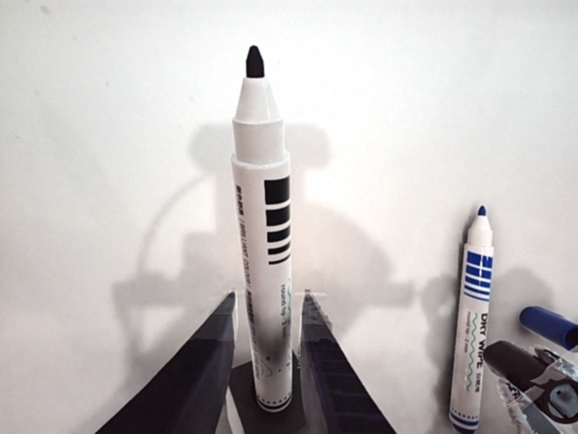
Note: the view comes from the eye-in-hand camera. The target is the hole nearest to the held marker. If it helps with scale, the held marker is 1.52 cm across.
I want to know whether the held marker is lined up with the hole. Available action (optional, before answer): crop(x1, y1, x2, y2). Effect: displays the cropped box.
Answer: crop(160, 254, 340, 434)
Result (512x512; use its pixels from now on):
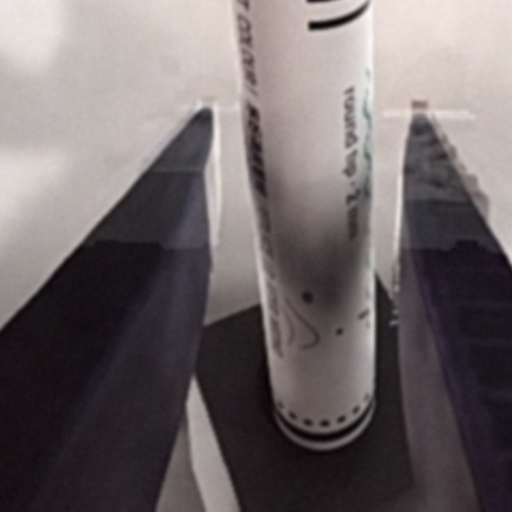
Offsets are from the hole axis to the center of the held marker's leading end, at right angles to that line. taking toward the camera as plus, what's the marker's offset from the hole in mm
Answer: +5.3 mm
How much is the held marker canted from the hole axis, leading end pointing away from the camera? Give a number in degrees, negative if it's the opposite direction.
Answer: 1.4
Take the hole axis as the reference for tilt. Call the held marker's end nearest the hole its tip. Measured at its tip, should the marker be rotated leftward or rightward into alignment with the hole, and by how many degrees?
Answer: Leftward, 3.3°
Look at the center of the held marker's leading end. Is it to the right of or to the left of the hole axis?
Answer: right
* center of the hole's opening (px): (308, 383)
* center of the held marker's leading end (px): (325, 413)
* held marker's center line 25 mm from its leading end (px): (319, 316)
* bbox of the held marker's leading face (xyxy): [284, 373, 365, 457]
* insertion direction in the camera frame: [-0.05, 0.86, 0.51]
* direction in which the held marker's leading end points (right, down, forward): [0.01, 0.85, 0.53]
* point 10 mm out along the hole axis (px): (309, 346)
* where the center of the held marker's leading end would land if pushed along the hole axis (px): (324, 418)
